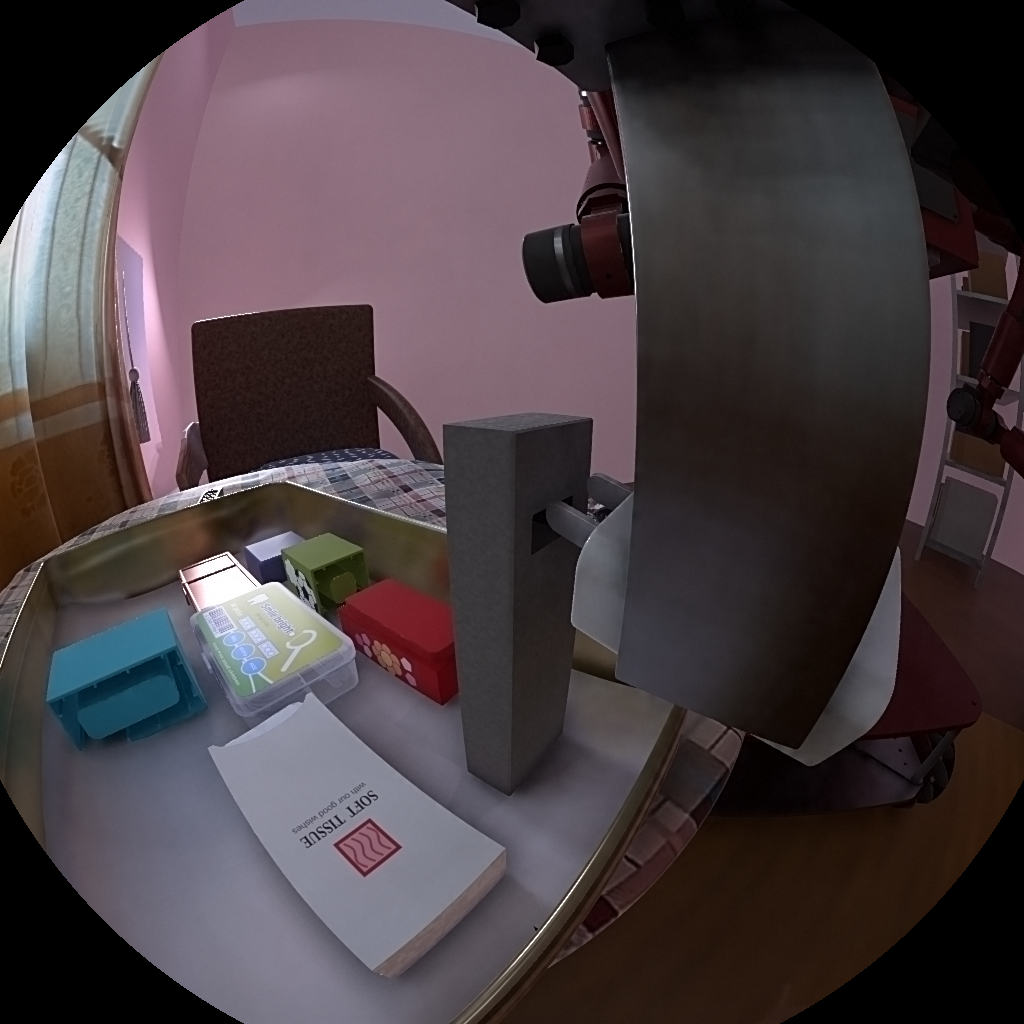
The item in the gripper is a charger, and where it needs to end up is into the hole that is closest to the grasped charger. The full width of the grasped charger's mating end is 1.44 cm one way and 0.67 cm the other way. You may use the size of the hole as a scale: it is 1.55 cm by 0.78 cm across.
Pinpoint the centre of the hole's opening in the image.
(553,523)
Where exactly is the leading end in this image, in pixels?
(568,495)
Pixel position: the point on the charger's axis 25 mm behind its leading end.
(686,554)
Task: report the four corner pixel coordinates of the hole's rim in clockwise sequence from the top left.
(532,515), (573,494), (570,529), (531,555)
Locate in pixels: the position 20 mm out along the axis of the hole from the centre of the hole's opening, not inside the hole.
(651,548)
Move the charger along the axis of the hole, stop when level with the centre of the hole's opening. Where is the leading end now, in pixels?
(559,493)
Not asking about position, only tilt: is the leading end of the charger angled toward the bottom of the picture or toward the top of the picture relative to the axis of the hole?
Up
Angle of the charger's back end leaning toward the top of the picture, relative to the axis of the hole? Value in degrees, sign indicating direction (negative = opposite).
-12
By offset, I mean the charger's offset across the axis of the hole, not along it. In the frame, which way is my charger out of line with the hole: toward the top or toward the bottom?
top
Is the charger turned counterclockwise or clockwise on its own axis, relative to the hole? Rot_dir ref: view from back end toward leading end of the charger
Counterclockwise
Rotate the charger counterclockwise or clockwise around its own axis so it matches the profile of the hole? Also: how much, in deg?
16° clockwise
